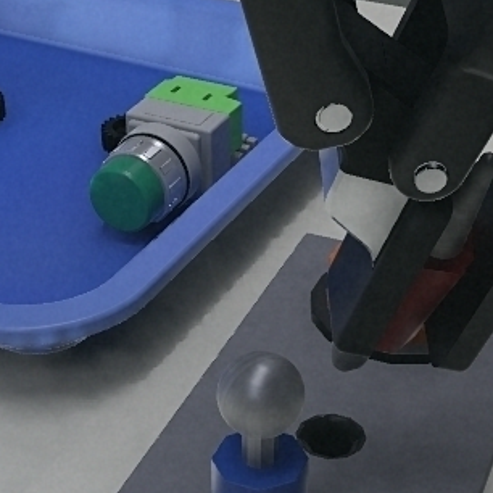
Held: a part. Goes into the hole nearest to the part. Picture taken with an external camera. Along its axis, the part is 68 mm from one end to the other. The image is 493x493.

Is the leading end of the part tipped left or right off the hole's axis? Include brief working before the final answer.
Leading end at (342, 361)
50 mm back along its center line: (446, 220)
If it were straight, that would be at (355, 141)
The difference has a component of 92.8 px right
At about 5.62 px/mm, that's 92.8 / 5.62 = 16.5 mm
Its back end leans asin(16.5 / 50) = 19° that way, so its leading end points left
So: Left

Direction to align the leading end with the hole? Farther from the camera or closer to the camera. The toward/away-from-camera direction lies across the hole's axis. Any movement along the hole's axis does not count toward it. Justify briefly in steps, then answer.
Leading end at (342, 361), hole at (330, 436)
Gap along the axis ≈ 19.3 mm
Pushed straight in, it lands at (337, 433)
Its miss has a component of 3.4 px farther from the camera
Scale that way ≈ 2.96 px/mm
Offset = 3.4 / 2.96 = 1.1 mm
So: Closer

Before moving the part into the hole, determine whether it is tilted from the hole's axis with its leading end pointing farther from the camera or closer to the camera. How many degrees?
21° farther

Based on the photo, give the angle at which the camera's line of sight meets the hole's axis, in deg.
50
